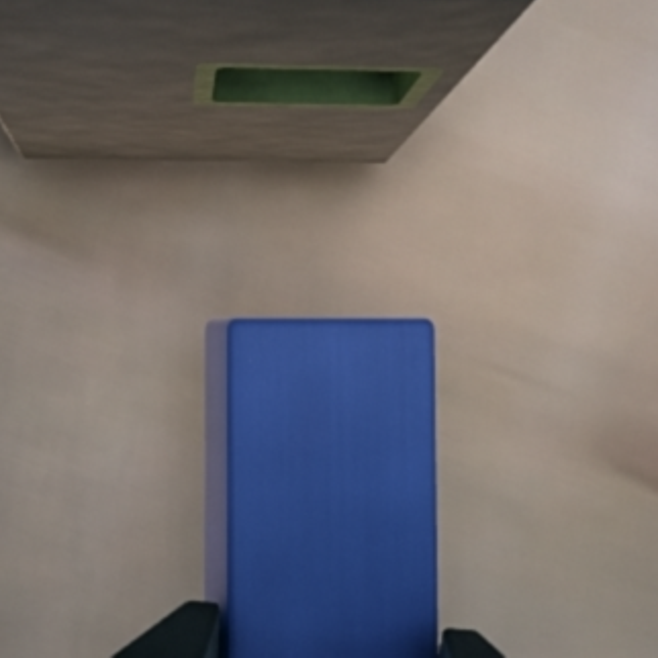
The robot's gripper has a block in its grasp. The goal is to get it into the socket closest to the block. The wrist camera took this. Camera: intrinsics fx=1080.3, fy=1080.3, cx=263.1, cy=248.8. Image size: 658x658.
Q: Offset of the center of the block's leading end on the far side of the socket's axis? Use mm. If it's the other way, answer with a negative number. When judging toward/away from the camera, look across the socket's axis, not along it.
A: -7
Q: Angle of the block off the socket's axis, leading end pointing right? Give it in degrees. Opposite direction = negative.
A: 0.4
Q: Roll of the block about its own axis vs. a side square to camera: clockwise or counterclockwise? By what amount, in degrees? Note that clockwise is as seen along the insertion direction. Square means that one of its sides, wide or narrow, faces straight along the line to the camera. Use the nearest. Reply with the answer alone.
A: clockwise, 17.4°
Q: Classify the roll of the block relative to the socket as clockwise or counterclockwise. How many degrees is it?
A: clockwise, 9.6°
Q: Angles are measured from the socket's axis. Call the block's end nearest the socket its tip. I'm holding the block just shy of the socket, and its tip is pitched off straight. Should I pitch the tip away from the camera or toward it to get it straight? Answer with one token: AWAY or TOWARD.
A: AWAY
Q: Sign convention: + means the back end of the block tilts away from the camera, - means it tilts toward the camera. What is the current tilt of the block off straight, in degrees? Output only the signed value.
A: +4.0
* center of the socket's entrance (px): [312, 87]
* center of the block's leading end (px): [316, 318]
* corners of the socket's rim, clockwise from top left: [216, 67], [423, 71], [397, 105], [211, 102]
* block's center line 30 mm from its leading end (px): [318, 569]
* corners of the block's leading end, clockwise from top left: [202, 318], [229, 317], [438, 317], [391, 318]
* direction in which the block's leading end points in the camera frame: [0.00, -1.00, 0.07]
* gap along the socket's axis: 31 mm
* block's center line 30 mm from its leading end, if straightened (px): [320, 572]
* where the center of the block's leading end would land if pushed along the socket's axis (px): [313, 72]
